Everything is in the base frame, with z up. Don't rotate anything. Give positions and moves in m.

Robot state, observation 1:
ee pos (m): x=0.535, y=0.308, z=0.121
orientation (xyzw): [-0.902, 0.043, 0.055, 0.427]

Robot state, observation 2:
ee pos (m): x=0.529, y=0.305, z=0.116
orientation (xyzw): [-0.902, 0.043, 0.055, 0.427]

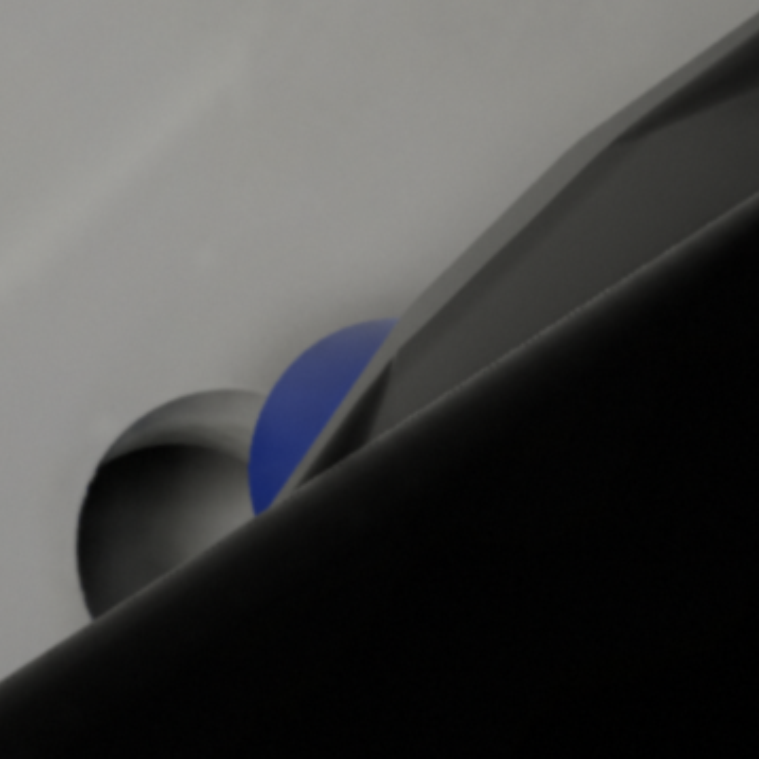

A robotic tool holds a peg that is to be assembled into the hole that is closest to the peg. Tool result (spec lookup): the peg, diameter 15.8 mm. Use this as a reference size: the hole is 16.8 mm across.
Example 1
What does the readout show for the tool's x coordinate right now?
0.529
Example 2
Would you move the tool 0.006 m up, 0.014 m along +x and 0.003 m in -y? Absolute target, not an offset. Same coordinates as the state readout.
x=0.543, y=0.302, z=0.122
